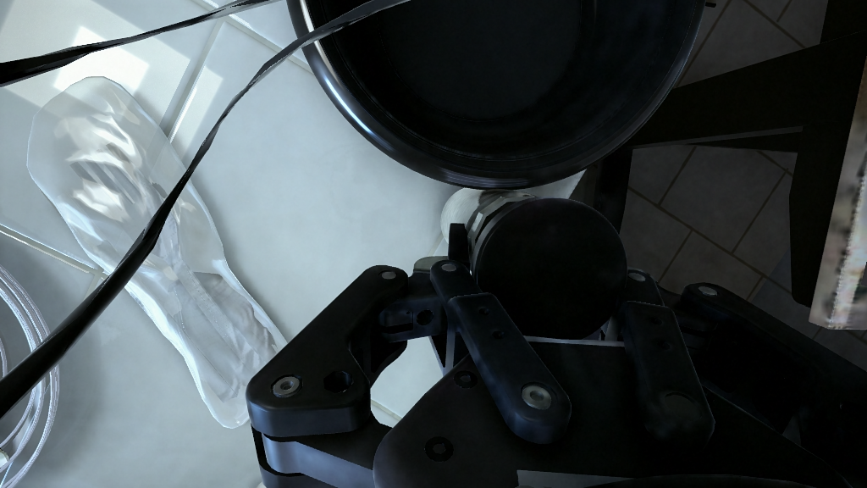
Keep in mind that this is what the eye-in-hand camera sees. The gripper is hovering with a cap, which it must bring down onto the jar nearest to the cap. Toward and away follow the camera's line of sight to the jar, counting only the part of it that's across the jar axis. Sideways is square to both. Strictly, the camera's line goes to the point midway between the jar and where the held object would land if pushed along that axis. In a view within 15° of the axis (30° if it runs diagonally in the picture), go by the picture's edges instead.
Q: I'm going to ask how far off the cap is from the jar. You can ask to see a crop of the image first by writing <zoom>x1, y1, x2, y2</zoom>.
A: <zoom>410, 130, 630, 350</zoom>
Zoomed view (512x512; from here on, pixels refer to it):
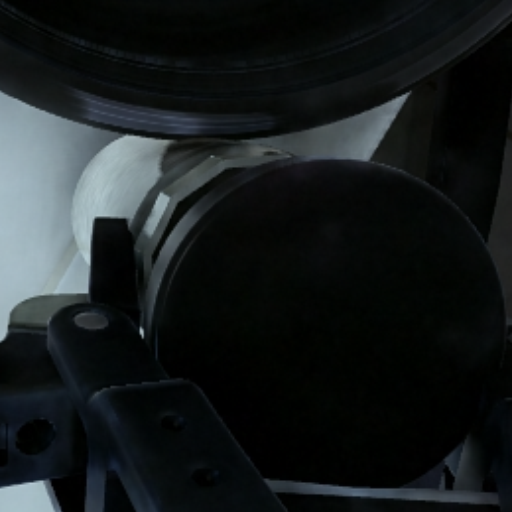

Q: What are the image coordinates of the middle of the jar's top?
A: [260, 273]

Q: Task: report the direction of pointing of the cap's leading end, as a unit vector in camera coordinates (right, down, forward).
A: [0.00, -0.16, 0.99]

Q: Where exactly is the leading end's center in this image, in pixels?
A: [306, 320]

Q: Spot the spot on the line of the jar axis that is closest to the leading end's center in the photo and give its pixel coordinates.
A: [316, 306]

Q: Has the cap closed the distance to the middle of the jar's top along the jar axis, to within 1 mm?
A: no

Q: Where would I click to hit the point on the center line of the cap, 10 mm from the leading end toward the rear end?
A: [328, 338]

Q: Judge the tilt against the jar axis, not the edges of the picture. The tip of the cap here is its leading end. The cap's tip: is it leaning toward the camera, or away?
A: away

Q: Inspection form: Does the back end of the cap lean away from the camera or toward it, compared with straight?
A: The back end leans 5° toward the camera.

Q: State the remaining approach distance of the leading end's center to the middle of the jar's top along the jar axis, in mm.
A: 24.6 mm

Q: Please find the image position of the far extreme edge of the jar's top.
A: [354, 332]

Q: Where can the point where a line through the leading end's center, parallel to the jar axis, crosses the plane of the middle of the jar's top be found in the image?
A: [251, 284]

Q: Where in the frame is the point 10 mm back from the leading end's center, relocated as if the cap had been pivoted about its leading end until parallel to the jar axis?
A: [335, 339]
